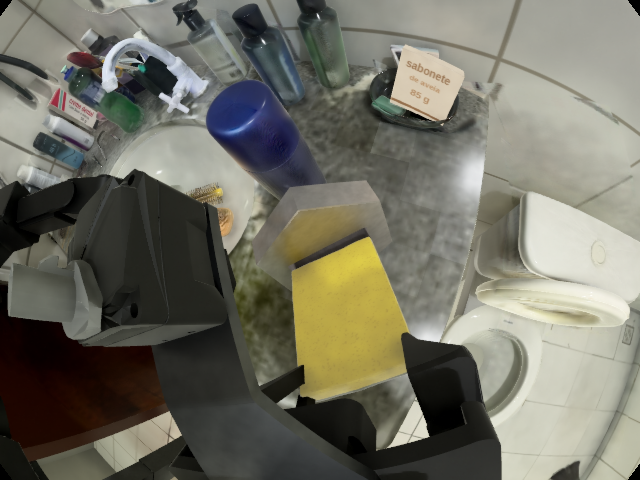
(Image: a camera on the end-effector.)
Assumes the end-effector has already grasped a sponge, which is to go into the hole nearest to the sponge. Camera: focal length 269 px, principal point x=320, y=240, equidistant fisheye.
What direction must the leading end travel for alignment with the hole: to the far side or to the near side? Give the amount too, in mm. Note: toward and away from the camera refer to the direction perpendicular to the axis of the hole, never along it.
near side, 1.6 mm
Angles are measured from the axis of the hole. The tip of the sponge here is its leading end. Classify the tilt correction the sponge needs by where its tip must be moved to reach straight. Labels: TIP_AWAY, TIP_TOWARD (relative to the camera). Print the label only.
TIP_TOWARD
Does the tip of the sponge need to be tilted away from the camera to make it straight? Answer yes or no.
no
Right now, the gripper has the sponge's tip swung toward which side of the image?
Right
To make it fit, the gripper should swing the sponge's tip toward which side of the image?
Left
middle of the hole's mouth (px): x=330, y=252
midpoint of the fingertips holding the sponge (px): x=356, y=358
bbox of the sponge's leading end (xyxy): [290, 234, 376, 284]
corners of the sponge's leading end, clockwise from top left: x=290, y=270, x=368, y=234, x=376, y=250, x=302, y=284
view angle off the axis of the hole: 57°
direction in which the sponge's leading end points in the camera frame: [-0.12, -0.61, 0.79]
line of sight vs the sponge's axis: 43°
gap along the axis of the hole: 7.3 mm
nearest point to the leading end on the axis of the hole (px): x=333, y=259
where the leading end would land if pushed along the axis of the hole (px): x=330, y=253
